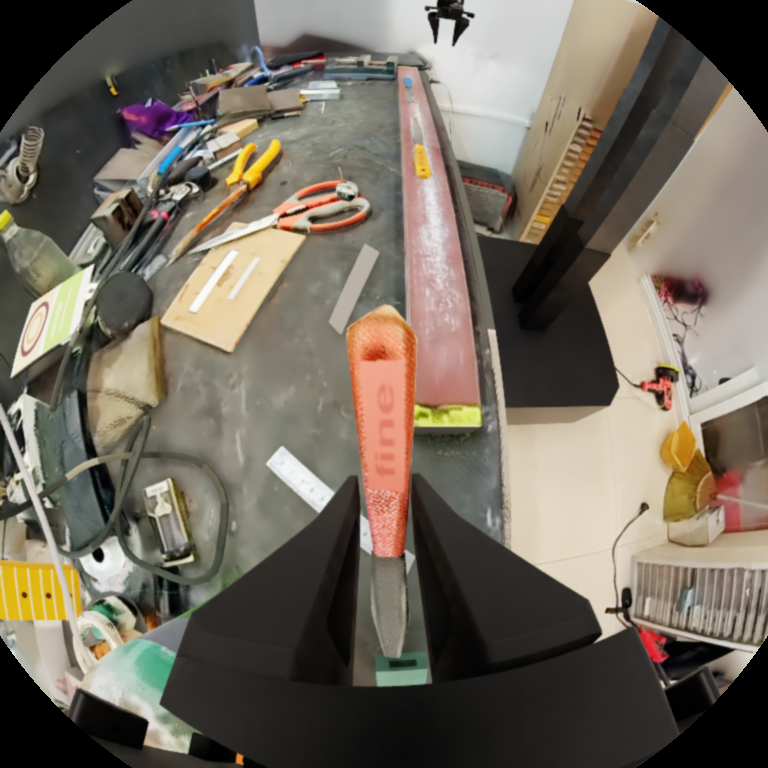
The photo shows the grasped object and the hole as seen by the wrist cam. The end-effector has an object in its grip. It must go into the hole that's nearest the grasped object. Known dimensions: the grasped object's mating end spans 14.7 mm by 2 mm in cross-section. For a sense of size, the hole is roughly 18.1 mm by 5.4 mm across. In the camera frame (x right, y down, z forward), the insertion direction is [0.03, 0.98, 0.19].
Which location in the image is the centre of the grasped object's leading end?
(392, 656)

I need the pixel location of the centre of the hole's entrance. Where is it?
(402, 663)

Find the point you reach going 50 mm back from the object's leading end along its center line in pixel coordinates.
(390, 614)

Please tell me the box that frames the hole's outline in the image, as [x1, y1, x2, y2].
[388, 659, 417, 667]

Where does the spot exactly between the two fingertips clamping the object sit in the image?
(385, 487)

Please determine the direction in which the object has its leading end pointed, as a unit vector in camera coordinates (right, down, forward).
[0.03, 0.97, 0.25]

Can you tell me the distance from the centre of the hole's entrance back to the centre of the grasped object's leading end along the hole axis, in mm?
16 mm

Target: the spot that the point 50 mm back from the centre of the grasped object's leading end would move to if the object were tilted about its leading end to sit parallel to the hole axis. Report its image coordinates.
(390, 609)

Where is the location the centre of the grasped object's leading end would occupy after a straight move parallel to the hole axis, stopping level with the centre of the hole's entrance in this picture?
(392, 668)

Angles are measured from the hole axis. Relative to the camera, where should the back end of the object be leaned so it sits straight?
Away from the camera

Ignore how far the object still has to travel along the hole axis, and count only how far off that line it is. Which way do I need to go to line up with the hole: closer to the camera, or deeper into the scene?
Deeper into the scene.

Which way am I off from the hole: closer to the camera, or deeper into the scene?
Closer to the camera.

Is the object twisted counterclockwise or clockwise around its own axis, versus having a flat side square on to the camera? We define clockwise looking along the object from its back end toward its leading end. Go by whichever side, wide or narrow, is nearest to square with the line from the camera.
clockwise

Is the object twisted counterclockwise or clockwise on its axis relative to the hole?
clockwise

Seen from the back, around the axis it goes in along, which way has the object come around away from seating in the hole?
Clockwise

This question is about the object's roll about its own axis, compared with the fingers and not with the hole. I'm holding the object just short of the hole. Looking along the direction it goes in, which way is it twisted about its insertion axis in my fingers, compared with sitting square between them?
Clockwise

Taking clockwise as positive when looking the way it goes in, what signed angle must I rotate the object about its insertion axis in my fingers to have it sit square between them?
-12.0°

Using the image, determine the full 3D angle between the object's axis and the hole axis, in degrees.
3.6°
